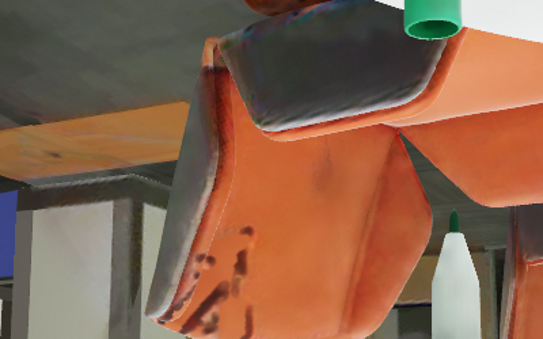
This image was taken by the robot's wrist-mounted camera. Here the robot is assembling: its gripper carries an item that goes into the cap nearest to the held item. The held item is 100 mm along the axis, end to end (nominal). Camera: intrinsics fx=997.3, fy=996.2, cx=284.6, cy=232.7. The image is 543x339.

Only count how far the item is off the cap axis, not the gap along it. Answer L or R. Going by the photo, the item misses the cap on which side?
R
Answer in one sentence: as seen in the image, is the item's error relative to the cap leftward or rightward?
Its error is rightward.
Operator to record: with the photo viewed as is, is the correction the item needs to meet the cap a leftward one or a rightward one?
Leftward
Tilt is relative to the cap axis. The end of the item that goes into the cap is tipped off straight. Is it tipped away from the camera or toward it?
away
